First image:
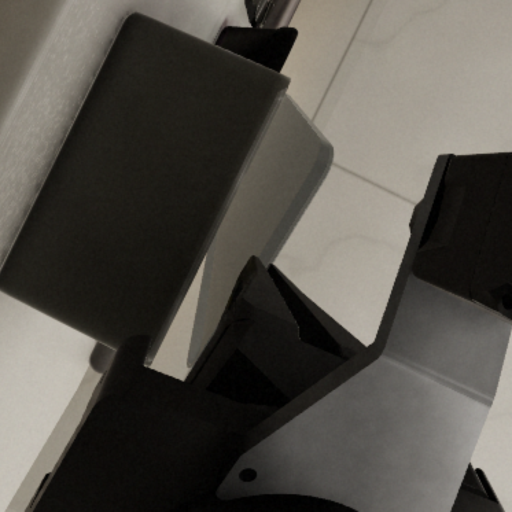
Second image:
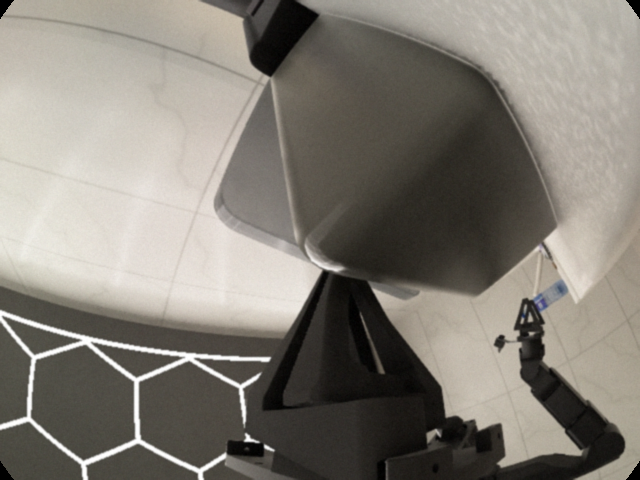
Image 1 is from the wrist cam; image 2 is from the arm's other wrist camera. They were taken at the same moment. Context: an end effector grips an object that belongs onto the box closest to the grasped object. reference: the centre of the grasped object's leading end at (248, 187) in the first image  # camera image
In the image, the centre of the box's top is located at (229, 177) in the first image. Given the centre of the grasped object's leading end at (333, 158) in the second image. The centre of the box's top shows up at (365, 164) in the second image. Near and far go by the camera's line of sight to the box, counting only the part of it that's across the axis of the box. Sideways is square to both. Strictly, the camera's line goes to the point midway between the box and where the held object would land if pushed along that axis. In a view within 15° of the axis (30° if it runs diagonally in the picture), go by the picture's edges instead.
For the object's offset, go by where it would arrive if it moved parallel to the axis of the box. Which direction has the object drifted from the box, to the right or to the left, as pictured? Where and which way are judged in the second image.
It has drifted to the left.
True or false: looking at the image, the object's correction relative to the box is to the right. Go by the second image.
True
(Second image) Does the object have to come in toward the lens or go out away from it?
in
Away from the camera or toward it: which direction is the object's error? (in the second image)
Away from the camera.
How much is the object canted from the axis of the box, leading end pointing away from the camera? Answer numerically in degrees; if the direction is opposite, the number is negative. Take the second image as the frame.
-2.6
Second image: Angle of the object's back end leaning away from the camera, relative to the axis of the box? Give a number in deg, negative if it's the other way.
2.6
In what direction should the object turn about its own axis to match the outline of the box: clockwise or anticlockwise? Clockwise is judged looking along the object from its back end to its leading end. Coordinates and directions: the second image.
clockwise
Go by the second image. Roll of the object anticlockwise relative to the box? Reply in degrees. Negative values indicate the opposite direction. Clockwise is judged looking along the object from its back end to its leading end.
8.5
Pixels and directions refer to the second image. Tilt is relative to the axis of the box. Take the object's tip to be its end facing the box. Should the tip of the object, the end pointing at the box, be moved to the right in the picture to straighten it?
No
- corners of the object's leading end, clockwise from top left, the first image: (281, 89), (326, 146), (182, 381), (215, 205)
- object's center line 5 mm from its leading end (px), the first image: (254, 190)
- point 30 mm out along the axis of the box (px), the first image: (268, 196)
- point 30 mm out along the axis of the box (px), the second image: (339, 194)
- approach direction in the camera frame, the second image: [0.56, -0.60, -0.57]
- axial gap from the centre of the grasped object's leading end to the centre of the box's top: 18 mm
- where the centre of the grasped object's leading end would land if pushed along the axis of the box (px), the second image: (347, 141)
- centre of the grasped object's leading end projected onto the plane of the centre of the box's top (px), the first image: (227, 177)
